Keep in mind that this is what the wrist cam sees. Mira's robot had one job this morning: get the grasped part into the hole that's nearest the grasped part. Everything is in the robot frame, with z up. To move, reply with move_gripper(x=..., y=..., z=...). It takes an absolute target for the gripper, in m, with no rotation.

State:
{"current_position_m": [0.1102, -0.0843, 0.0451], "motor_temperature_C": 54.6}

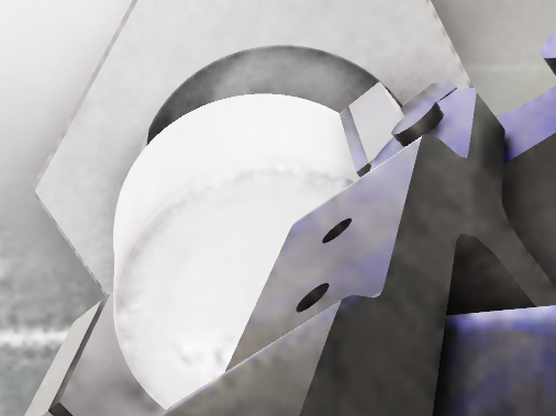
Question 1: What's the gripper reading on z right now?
0.0451 m
